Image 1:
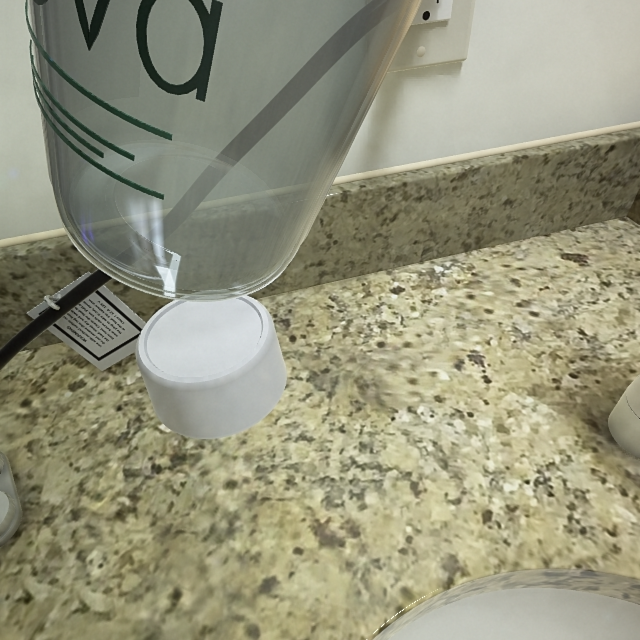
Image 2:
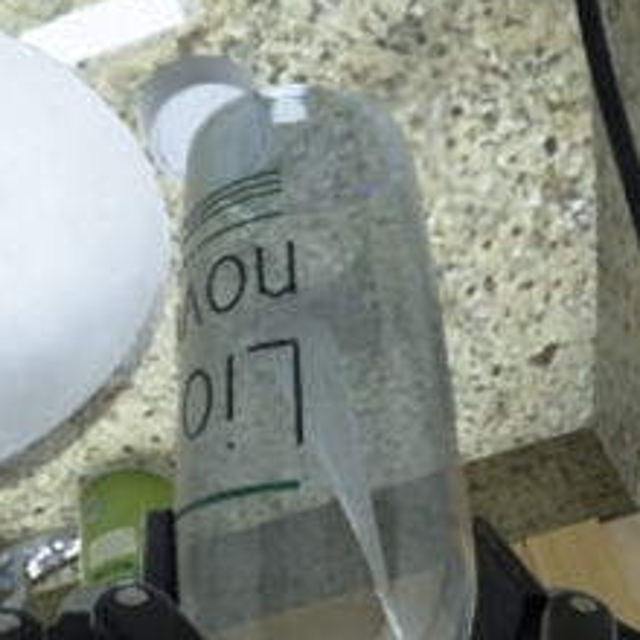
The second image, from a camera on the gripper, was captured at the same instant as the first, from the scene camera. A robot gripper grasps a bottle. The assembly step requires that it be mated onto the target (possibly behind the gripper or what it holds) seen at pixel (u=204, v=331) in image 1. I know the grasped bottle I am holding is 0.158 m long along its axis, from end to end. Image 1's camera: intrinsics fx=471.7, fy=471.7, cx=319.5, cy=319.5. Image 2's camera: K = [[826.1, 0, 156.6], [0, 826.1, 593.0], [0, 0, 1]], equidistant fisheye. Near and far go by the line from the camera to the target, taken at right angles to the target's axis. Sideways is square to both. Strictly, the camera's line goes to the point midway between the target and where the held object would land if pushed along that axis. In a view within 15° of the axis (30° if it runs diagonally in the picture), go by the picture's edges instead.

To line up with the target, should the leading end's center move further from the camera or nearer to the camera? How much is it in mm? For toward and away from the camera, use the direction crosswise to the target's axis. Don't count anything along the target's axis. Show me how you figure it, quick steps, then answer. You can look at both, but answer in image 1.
Image 1: leading end at [186, 214], target at [204, 331]
Image 2: leading end at [298, 156], target at [211, 138]
Let g be the gap along the axis, d the offset away from image 1's camera, and s the offset to the right in image 1
s ≈ 3.8 mm
In image 1 it looks 28.1 mm out along the axis: 0.73 g + 0.68 d - 0.01 s = 28.1
In image 2 it looks 18.5 mm across the axis (right is positive): 1.0 d + 0.08 s = 18.5
Solving: g = 21.6 mm, d = 18.2 mm
Answer: Nearer, 18.2 mm

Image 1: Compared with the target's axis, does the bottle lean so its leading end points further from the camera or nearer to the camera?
Further

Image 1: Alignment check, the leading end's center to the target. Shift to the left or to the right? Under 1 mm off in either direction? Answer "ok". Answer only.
Left

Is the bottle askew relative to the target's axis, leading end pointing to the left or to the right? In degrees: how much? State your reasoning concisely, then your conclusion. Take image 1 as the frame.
Leading end at [186, 214]
30 mm back along its center line: [207, 101]
If it were straight, that would be at [148, 82]
The difference has a component of 50.0 px to the right
At about 5.18 px/mm, that's 50.0 / 5.18 = 9.7 mm
Its tail end leans asin(9.7 / 30) = 19° that way, so its leading end points to the left
Answer: Left, 19°
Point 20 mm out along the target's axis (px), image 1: [183, 266]
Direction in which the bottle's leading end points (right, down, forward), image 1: [-0.35, 0.57, 0.75]
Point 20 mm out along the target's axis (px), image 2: [223, 169]
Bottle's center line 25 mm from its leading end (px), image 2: [305, 236]
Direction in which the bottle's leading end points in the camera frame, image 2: [0.02, -0.98, 0.19]
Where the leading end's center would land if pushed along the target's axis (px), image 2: [280, 123]
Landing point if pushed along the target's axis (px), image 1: [205, 283]
